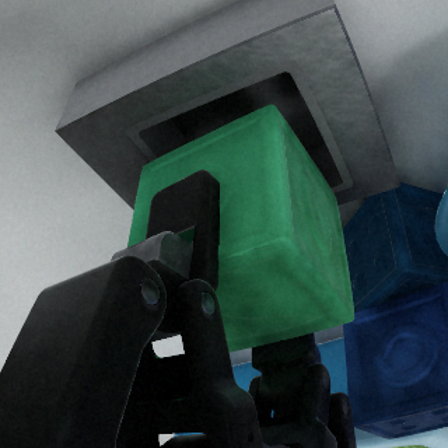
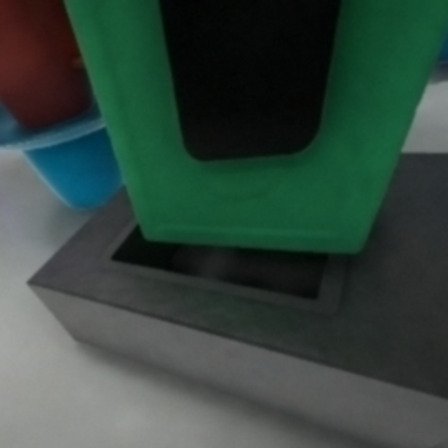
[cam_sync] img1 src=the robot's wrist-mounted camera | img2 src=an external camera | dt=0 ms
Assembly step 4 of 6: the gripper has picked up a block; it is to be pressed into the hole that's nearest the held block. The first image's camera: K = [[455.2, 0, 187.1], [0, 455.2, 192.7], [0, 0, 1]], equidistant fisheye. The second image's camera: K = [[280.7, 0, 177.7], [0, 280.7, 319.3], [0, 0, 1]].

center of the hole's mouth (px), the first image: (245, 159)
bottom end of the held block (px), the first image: (243, 180)
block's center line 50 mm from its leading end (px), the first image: (245, 301)
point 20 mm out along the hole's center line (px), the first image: (245, 201)
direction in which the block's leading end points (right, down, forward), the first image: [0.06, -0.74, 0.66]
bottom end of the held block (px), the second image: (257, 193)
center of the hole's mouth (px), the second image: (234, 212)
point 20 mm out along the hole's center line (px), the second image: (232, 139)
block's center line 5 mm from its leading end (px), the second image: (258, 176)
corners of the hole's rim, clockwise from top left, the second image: (186, 165), (352, 169), (322, 301), (107, 259)
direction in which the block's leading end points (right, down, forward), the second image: [0.20, 0.62, 0.76]
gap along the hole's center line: 2.2 mm
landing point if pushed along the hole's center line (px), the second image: (257, 200)
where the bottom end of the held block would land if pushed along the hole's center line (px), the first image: (243, 176)
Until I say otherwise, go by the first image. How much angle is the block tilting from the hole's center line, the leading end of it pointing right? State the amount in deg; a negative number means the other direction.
-1
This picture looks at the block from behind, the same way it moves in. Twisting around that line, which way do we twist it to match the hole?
Clockwise.
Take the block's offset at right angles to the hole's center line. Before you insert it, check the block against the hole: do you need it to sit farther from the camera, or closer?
Closer
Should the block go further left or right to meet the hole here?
right
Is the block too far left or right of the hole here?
left
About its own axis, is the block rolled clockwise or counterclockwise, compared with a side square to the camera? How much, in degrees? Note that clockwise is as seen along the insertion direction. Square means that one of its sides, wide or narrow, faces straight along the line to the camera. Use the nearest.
counterclockwise, 29°
